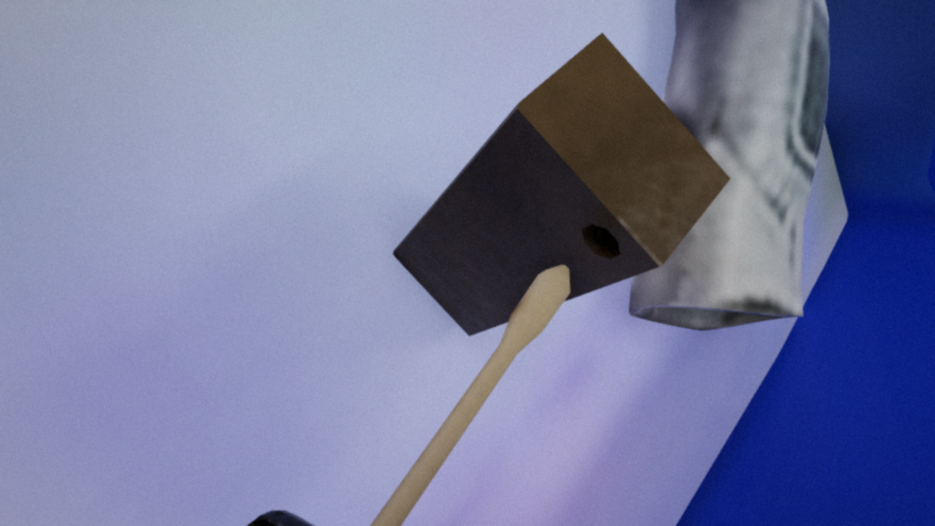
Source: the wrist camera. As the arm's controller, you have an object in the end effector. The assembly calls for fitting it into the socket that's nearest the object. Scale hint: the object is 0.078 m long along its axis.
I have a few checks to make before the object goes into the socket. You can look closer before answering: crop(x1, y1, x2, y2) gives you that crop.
crop(330, 100, 650, 420)
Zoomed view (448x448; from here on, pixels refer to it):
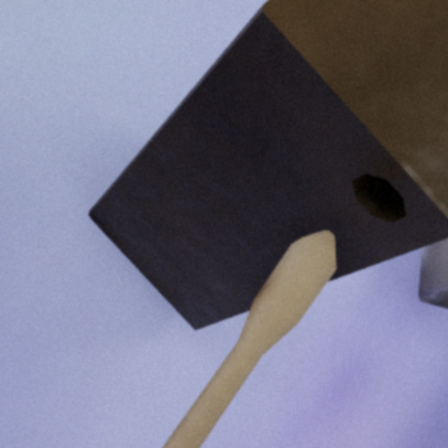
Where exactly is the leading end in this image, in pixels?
[327, 236]
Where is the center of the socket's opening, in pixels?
[378, 198]
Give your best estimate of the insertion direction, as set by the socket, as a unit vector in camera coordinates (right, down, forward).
[0.65, -0.63, 0.42]
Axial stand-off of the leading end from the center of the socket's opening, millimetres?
3 mm
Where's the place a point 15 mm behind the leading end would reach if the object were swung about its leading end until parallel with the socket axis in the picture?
[232, 342]
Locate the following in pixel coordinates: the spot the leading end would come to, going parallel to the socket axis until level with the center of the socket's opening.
[346, 215]
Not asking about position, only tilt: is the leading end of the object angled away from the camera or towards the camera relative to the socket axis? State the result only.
Away
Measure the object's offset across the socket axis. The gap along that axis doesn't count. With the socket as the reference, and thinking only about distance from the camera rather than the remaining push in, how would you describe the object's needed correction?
Closer to the camera
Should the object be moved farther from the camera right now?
No
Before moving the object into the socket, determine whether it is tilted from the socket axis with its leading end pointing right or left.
Left
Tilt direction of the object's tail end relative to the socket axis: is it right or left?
Right
